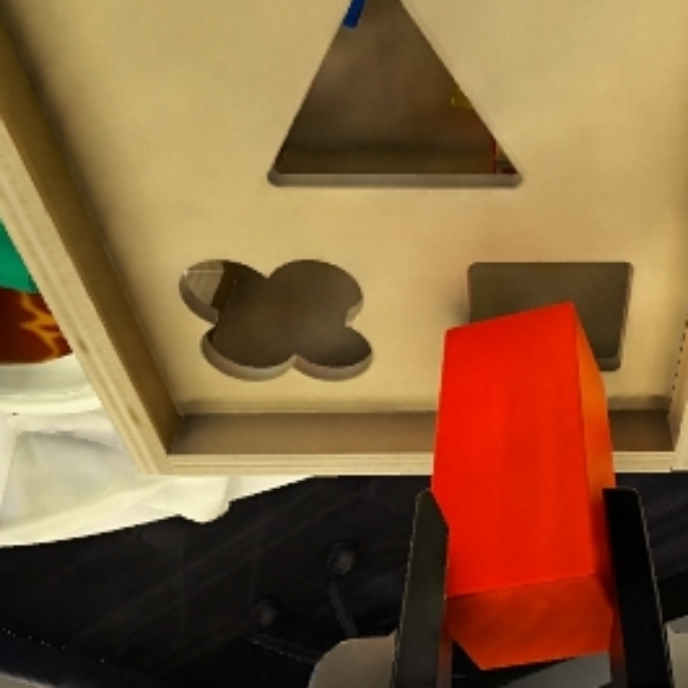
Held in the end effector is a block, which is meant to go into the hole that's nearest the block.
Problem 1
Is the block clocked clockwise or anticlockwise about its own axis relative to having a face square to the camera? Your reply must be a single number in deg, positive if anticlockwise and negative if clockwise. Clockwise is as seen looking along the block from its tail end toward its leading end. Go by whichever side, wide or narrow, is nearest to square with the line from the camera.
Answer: 16.3
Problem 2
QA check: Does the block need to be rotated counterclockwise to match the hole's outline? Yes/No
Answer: No
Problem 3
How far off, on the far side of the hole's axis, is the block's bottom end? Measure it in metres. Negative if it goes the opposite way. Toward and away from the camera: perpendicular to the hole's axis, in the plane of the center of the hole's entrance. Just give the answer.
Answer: 0.0067
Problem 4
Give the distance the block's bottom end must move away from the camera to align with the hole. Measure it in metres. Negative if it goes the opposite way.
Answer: -0.0067
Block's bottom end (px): (527, 356)
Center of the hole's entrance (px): (548, 320)
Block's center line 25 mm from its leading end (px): (529, 450)
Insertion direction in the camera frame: [-0.01, -0.66, 0.75]
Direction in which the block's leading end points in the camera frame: [-0.02, -0.65, 0.76]
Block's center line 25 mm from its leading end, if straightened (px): (529, 450)
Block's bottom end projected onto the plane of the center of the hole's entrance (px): (526, 341)
